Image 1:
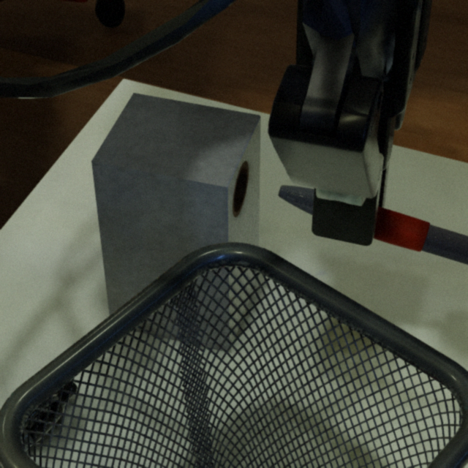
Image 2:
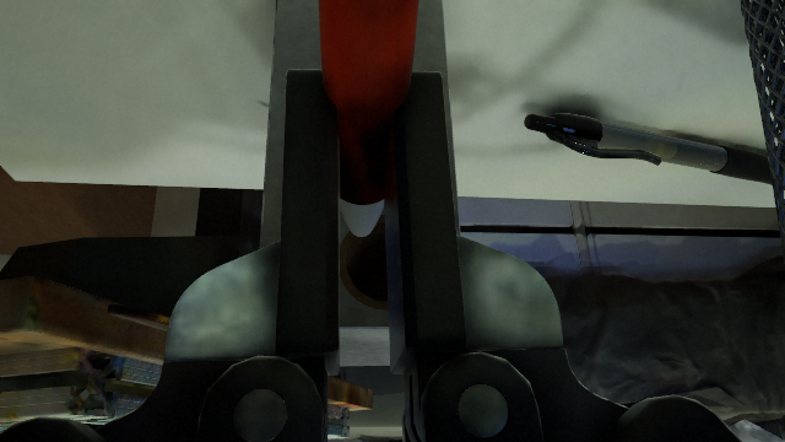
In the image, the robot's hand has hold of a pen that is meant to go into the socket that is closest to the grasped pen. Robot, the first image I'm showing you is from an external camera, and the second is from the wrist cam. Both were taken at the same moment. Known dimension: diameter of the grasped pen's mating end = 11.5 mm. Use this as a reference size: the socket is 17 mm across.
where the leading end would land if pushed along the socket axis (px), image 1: (245, 183)
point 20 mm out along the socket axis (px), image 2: (393, 224)
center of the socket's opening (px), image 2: (387, 260)
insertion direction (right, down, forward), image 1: [-0.96, -0.19, 0.21]
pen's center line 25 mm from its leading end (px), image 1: (346, 211)
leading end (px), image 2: (361, 228)
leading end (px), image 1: (279, 190)
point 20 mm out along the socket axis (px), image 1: (295, 199)
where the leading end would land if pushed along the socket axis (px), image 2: (360, 251)
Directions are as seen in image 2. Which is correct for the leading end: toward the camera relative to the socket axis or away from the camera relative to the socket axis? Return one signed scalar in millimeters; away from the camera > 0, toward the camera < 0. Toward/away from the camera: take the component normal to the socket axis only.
1
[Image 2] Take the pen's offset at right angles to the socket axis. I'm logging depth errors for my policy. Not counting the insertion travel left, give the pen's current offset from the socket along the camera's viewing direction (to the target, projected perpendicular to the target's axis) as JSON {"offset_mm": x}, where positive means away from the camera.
{"offset_mm": 1}
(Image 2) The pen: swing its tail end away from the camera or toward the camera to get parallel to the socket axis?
toward
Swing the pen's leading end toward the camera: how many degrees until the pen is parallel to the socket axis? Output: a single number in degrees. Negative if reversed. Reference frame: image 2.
-9
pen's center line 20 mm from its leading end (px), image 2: (362, 162)
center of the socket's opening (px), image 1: (240, 189)
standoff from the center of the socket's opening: 13 mm
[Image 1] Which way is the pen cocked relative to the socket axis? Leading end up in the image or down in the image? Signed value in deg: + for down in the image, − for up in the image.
-7
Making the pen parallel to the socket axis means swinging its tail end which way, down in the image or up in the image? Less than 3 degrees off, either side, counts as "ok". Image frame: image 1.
up
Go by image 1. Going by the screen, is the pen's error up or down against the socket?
The error is up on the screen.
